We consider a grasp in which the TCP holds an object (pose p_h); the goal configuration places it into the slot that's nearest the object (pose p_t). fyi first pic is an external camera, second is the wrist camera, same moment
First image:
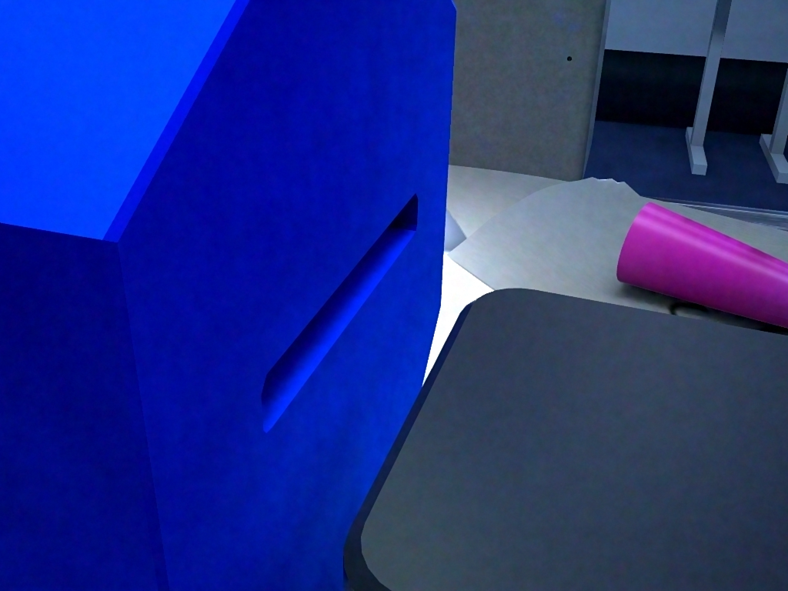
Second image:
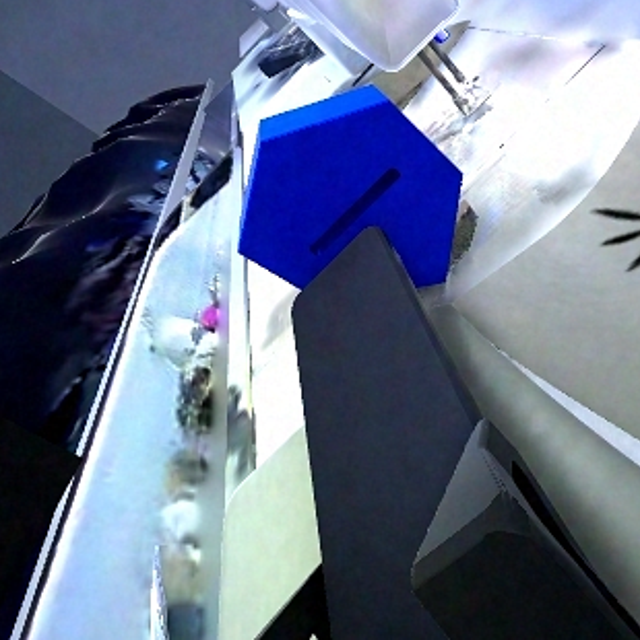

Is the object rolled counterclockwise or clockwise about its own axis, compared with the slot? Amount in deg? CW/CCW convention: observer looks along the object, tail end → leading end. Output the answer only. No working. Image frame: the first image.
1.2° counterclockwise

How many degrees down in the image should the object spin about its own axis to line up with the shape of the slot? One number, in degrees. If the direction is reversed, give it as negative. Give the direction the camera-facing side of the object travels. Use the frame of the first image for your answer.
-1.2

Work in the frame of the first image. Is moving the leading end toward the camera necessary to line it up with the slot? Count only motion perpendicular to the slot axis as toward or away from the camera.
no

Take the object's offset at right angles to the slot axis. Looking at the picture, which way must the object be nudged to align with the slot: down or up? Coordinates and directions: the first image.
Up

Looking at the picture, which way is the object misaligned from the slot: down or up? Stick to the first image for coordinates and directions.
Down

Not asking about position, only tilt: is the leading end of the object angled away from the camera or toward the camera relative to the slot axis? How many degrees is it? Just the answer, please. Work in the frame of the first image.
0.4° toward

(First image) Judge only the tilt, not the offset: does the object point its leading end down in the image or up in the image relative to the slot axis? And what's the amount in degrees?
1.1° up

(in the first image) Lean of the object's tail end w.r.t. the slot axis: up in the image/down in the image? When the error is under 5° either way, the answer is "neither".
neither

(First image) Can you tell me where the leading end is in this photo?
[413, 415]

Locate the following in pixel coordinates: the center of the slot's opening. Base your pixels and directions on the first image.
[356, 289]

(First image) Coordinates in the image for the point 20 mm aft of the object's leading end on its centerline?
[551, 446]

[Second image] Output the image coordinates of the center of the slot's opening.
[354, 212]

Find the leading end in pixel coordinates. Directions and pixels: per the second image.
[334, 263]

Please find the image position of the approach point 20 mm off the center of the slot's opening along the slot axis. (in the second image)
[362, 231]

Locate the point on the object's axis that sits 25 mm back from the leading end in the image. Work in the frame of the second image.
[343, 294]

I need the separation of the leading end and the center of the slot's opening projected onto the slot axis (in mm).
18.7

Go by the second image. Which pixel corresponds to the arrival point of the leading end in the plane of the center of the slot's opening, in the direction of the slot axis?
[329, 244]

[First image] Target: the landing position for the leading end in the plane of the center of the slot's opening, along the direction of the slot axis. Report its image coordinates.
[295, 390]
